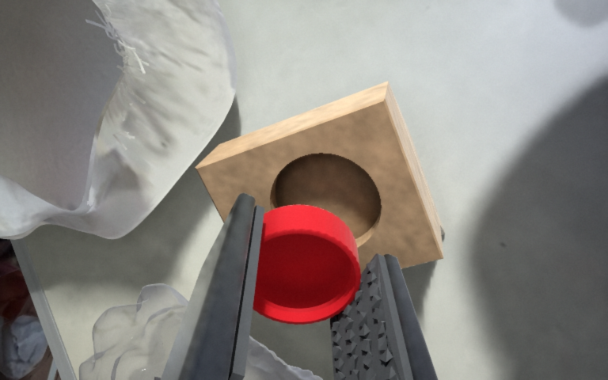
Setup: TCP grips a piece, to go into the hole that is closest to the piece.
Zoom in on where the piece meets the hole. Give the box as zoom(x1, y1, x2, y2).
zoom(170, 90, 440, 360)
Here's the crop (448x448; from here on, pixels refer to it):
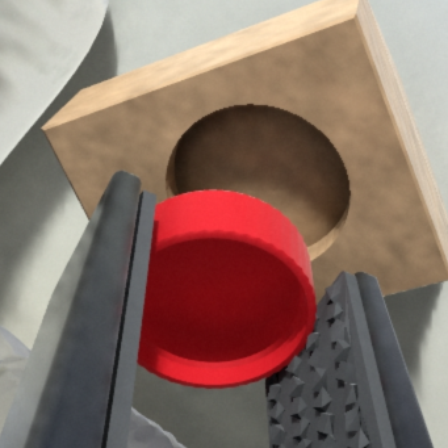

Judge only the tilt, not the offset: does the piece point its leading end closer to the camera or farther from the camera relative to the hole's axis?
closer

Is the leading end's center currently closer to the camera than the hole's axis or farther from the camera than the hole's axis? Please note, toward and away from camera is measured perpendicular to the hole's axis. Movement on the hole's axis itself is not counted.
closer

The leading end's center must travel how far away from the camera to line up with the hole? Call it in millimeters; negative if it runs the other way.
1.4
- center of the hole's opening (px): [256, 192]
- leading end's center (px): [213, 267]
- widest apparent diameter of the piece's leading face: 192 px
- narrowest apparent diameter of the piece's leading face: 153 px
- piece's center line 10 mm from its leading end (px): [212, 308]
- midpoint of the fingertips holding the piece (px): [214, 290]
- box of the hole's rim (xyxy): [166, 104, 350, 272]
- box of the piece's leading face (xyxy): [117, 185, 310, 339]
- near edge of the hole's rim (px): [286, 110]
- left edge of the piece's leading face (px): [119, 244]
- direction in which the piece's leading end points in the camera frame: [0.00, -0.51, 0.86]
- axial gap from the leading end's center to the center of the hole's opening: 31.7 mm
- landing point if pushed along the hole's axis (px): [246, 181]
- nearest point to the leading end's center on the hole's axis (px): [224, 279]
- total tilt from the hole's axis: 13°
